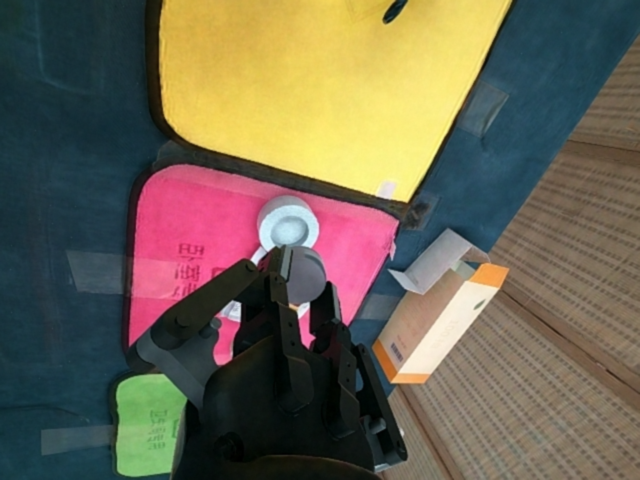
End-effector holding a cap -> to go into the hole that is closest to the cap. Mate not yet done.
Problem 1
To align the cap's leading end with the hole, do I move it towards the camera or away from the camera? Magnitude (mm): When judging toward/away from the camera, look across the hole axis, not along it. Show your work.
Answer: Leading end at (298, 268), hole at (290, 233)
Gap along the axis ≈ 77.2 mm
Pushed straight in, it lands at (282, 224)
Its miss has a component of 11.1 px towards the camera
Scale that way ≈ 0.85 px/mm
Offset = 11.1 / 0.85 = 13.1 mm
Answer: Away, 13.1 mm

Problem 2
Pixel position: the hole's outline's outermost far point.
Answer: (295, 248)

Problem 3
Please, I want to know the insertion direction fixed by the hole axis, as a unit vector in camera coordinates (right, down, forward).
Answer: [-0.27, -0.49, 0.83]

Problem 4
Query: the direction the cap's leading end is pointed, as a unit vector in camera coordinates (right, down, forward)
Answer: [-0.11, -0.41, 0.91]

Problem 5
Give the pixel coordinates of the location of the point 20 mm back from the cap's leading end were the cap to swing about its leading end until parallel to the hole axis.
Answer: (304, 284)
